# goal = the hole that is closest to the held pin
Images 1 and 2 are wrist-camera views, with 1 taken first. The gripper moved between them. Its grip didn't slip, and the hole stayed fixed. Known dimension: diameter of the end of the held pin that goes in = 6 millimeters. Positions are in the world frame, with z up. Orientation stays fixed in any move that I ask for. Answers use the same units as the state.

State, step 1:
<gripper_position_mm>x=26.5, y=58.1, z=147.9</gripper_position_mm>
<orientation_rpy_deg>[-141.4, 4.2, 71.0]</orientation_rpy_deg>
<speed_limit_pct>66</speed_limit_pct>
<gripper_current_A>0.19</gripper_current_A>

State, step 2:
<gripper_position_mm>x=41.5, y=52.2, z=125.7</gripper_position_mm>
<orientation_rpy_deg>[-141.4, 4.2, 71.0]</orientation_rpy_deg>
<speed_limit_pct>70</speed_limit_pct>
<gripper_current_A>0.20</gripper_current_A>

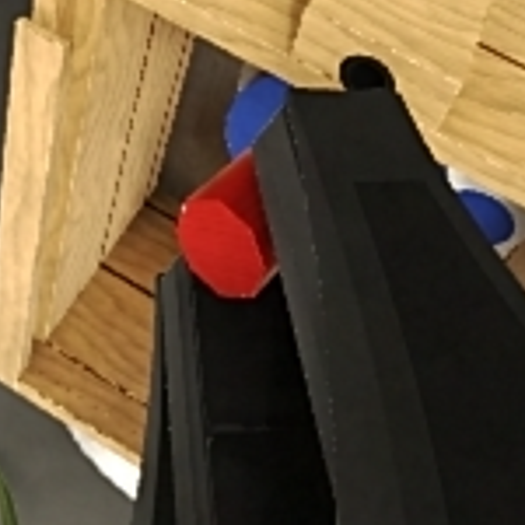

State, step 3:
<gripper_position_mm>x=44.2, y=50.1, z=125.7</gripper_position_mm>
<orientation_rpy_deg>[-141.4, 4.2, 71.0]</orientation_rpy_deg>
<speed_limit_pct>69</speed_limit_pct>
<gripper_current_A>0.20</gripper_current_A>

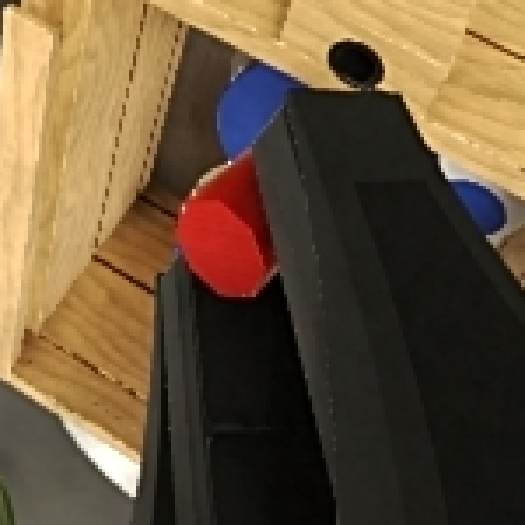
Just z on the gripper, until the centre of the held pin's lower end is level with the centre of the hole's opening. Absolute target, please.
x=44.2, y=50.1, z=123.8

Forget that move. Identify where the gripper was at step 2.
x=41.5, y=52.2, z=125.7

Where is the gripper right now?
x=44.2, y=50.1, z=125.7
